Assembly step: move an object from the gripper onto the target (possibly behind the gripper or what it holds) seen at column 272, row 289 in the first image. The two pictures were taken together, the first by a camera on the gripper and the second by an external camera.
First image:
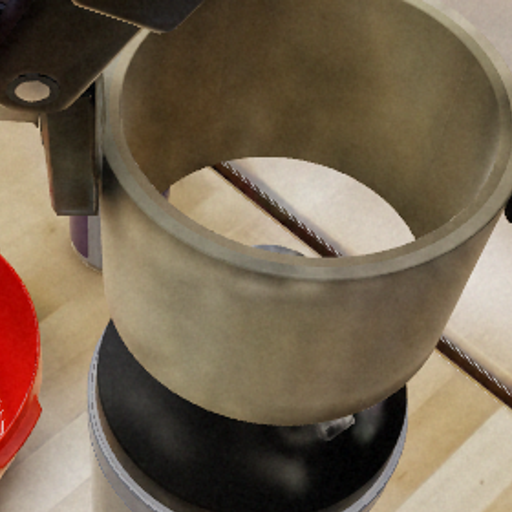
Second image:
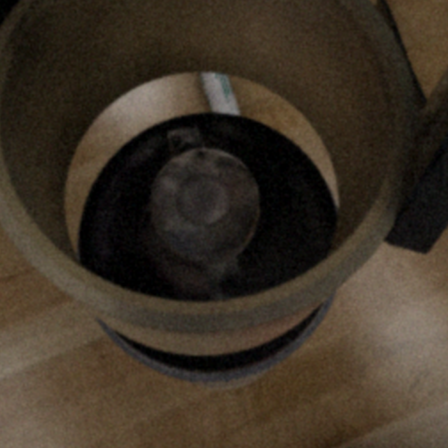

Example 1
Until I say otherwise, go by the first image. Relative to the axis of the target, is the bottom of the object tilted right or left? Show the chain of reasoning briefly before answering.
Bottom at [274, 272]
30 mm back along its center line: [293, 169]
If it were straight, that would be at [300, 167]
The difference has a component of 5.9 px left
At about 6.17 px/mm, that's 5.9 / 6.17 = 1.0 mm
Its top leans asin(1.0 / 30) = 2° that way, so its bottom points right
Answer: Right
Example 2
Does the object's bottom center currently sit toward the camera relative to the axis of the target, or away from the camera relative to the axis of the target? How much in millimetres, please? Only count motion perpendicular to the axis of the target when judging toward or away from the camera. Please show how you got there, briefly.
The first image: bottom at [274, 272], target at [272, 289]
The second image: bottom at [202, 194], target at [204, 197]
Let g be the gap along the axis, d the offset away from the first image's camera, and s the offset to the right in the first image
s ≈ -0.4 mm
In the first image it looks 3.2 mm out along the axis: 0.58 g + 0.82 d = 3.2
In the second image it looks 0.7 mm out along the axis: 0.28 g - 0.66 d + 0.69 s = 0.7
Solving: g = 4.8 mm, d = 0.5 mm
Answer: Away, 0.5 mm
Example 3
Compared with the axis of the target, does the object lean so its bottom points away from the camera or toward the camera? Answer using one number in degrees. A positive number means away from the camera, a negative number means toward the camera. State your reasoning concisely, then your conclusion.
If it were straight, the object would be seen about 36° from end-on
It's seen about 35° from end-on
Its top leans 36 - 35 = 1° toward the camera, so its bottom points away from the camera
Answer: 1
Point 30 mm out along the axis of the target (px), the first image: [297, 189]
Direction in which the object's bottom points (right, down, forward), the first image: [0.02, 0.51, 0.86]
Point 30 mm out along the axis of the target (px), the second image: [196, 149]
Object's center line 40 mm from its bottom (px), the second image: [201, 118]
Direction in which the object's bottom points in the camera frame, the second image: [-0.04, 0.36, 0.93]
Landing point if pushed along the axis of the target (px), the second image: [203, 200]
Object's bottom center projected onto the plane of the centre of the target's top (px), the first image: [270, 287]
